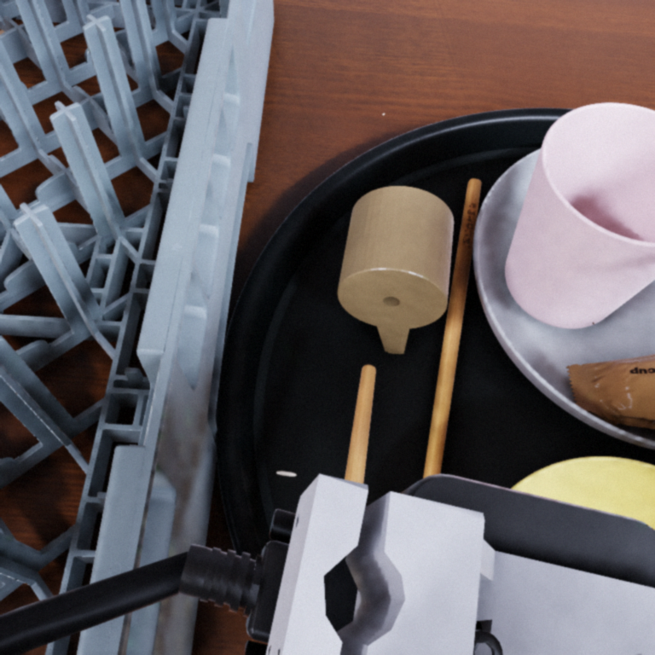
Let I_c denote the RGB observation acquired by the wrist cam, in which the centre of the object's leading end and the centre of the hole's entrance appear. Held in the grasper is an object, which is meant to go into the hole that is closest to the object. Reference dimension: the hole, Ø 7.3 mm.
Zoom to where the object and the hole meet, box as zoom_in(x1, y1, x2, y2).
zoom_in(290, 240, 500, 450)
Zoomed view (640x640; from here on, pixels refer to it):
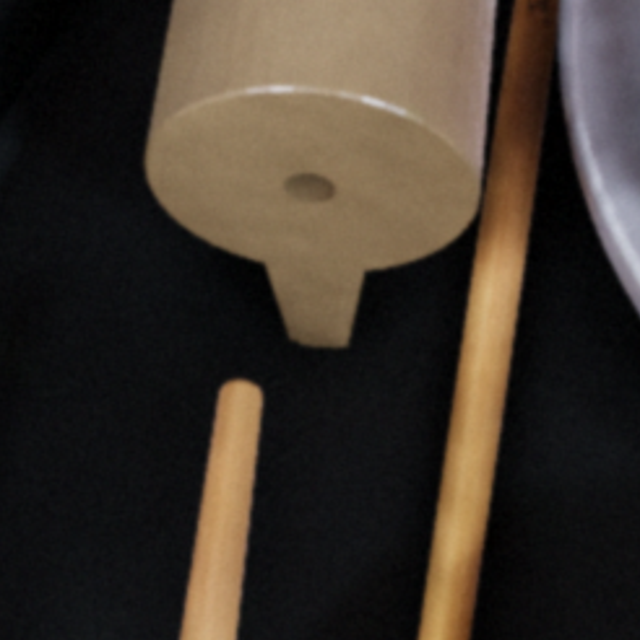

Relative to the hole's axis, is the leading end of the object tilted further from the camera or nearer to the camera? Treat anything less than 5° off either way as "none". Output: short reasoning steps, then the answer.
If it were straight, the object would be seen about 64° from end-on
It's seen about 56° from end-on
Its tail end leans 64 - 56 = 8° nearer to the camera, so its leading end points further from the camera
So: further

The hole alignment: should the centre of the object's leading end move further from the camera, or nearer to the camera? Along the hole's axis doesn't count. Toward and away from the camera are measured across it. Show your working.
Leading end at (241, 388), hole at (309, 188)
Gap along the axis ≈ 33.0 mm
Pushed straight in, it lands at (272, 174)
Its miss has a component of 9.1 px nearer to the camera
Scale that way ≈ 3.91 px/mm
Offset = 9.1 / 3.91 = 2.3 mm
So: further

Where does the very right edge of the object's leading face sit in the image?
(263, 391)

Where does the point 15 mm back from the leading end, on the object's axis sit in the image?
(228, 487)

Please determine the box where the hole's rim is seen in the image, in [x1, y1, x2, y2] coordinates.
[283, 173, 336, 202]

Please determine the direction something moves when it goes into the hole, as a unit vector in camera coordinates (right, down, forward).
[0.16, -0.86, 0.49]

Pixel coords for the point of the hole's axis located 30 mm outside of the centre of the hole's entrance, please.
(284, 381)

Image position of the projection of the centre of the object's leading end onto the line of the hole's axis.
(281, 401)

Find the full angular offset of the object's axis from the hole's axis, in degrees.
7
